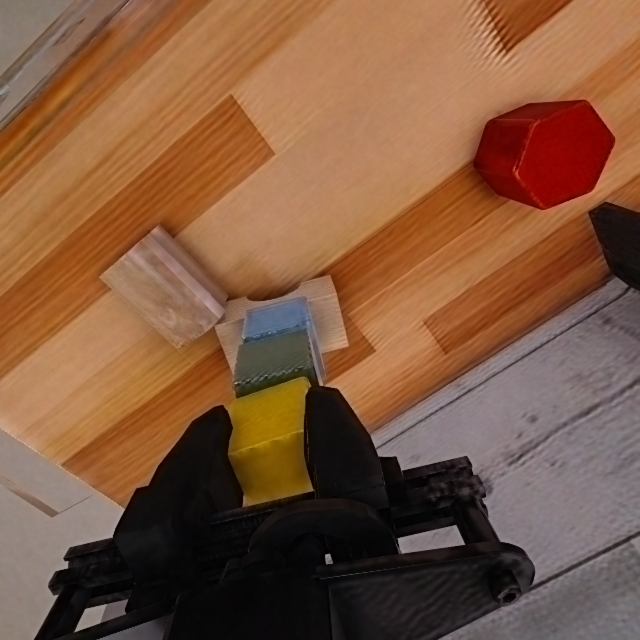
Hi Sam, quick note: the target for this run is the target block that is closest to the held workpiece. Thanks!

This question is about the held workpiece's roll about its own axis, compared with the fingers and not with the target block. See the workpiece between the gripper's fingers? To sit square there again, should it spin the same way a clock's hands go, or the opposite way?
It should spin the same way as a clock's hands, by 6°.
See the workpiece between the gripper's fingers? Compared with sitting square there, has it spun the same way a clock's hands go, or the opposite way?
It has spun the opposite way to a clock's hands, by 6°.
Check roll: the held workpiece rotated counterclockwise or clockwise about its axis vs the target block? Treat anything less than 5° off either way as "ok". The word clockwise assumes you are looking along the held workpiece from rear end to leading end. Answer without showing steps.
counterclockwise
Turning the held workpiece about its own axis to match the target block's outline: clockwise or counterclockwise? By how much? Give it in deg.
clockwise, 6°
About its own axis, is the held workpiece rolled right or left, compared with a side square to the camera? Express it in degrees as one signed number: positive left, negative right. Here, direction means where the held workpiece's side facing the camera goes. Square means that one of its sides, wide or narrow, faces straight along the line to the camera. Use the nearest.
22
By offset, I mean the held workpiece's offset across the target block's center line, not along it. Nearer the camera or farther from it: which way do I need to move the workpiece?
Nearer the camera.
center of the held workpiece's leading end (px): (283, 418)
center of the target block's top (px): (283, 407)
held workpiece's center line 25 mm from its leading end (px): (282, 468)
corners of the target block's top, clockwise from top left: (230, 384), (314, 363), (332, 428), (255, 448)
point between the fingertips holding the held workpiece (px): (275, 426)
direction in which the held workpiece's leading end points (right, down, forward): [-0.07, -0.42, 0.91]
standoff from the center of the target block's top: 1 mm
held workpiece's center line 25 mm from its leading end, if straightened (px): (285, 469)
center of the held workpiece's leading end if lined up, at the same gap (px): (283, 409)
